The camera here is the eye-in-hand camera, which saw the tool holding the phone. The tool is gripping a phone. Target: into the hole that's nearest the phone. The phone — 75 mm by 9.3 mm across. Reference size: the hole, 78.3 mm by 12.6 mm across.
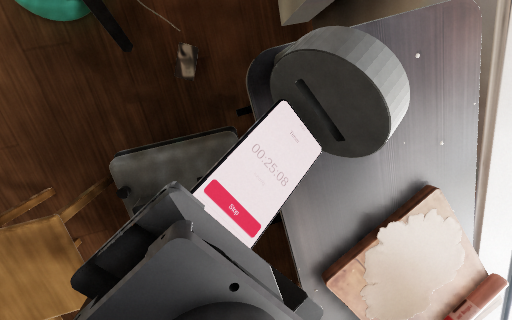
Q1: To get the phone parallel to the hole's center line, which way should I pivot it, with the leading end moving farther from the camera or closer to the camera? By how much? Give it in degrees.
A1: 5° closer
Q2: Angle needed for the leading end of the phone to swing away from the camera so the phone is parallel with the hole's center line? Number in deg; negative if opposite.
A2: -5
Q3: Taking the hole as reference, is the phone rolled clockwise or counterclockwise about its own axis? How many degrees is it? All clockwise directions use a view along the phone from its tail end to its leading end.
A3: 0°
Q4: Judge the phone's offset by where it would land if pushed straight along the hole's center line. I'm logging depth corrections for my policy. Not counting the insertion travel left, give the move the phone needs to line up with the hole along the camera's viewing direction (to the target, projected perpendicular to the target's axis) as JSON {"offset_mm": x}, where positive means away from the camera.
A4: {"offset_mm": -21.0}
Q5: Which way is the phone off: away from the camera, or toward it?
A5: away
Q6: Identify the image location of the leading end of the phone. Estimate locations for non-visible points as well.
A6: (302, 124)
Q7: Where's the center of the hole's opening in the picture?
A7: (320, 112)
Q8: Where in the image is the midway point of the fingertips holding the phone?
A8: (213, 228)
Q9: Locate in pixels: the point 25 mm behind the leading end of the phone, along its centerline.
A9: (289, 139)
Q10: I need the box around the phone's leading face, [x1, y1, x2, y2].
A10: [281, 98, 323, 147]
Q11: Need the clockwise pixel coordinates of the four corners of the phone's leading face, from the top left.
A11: (281, 100), (286, 98), (323, 146), (317, 147)
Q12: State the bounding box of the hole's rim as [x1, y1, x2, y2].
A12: [293, 77, 346, 141]
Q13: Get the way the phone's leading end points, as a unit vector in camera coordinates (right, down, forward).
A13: [0.61, -0.69, 0.38]
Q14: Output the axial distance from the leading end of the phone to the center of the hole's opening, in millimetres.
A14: 10.2
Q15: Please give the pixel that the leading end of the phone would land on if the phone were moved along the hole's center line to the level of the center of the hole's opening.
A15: (308, 118)
